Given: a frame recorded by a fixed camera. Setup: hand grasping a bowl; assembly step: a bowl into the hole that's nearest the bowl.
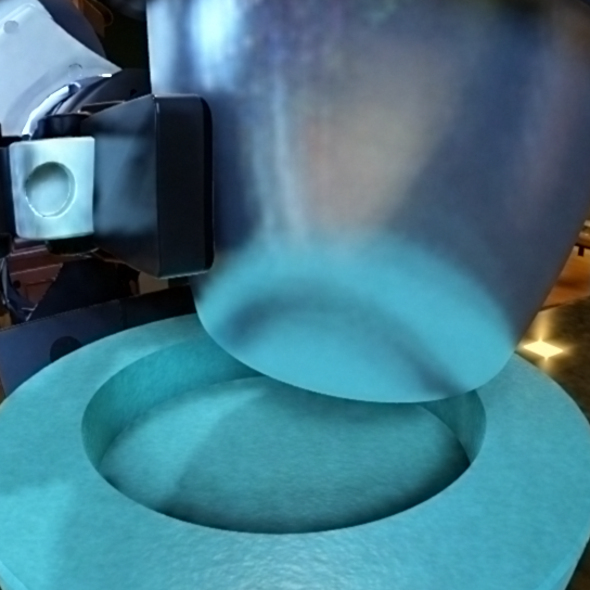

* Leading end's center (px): (353, 322)
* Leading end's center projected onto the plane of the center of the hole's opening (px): (352, 353)
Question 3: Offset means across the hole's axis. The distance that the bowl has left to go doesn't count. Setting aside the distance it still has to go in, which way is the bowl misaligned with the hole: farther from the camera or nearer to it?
Farther
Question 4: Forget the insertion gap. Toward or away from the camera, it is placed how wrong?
Too far away from the camera
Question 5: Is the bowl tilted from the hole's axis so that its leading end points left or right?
Left
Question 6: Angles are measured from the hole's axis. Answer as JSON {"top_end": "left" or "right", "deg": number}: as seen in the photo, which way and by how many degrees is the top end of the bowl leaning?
{"top_end": "right", "deg": 6.6}
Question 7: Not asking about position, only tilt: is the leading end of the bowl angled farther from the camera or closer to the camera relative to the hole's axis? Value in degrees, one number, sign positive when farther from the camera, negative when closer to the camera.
5.6
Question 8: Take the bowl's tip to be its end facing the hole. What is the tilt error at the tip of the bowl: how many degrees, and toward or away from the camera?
5.6° away from the camera
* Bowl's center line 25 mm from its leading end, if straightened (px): (354, 192)
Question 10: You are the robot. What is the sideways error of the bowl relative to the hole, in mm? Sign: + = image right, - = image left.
+12.6 mm
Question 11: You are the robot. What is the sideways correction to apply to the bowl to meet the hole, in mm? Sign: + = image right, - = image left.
-12.6 mm
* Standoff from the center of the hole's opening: 6.6 mm
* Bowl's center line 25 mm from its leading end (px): (372, 195)
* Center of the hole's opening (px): (283, 393)
